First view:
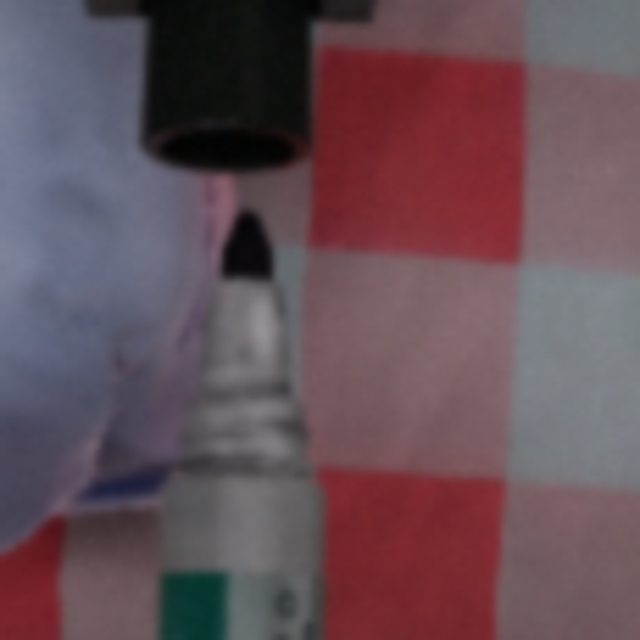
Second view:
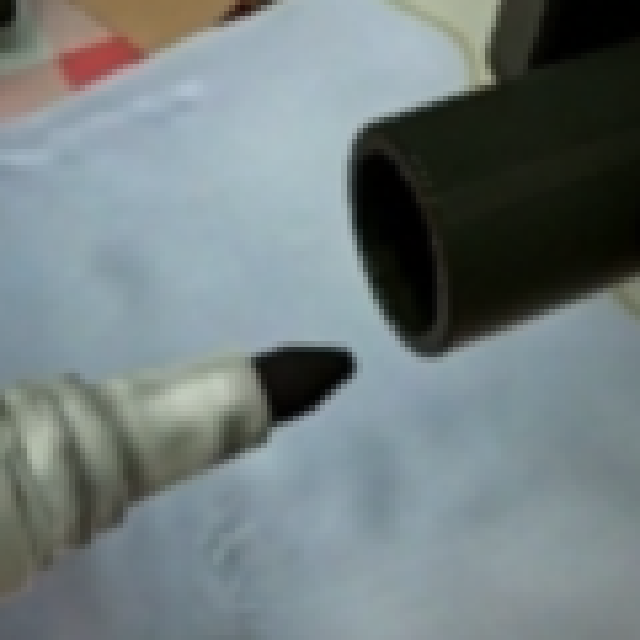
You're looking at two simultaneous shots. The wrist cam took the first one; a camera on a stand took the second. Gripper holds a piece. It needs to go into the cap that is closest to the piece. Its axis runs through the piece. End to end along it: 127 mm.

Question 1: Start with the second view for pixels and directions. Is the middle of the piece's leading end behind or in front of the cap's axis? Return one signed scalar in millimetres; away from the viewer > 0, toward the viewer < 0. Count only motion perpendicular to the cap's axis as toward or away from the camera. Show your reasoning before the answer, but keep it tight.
The second view: leading end at (352, 360), cap at (396, 244)
The first view: leading end at (247, 211), cap at (227, 149)
Let g be the gap along the axis, d the offset away from the second view's camera, and s the offset downward in the second view
s ≈ 6.5 mm
In the second view it looks 5.0 mm out along the axis: 0.94 g + 0.33 d - 0.01 s = 5.0
In the first view it looks 2.1 mm across the axis (right is positive): -0.69 d + 0.72 s = 2.1
Solving: g = 4.1 mm, d = 3.7 mm
Answer: +3.7
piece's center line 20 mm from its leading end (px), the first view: (244, 413)
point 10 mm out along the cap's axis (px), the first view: (226, 252)
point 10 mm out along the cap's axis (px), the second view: (258, 294)
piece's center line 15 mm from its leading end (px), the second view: (151, 430)
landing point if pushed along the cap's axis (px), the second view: (406, 341)
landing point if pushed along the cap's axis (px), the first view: (248, 172)
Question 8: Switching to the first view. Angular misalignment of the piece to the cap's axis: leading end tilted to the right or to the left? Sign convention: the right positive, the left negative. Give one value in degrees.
0
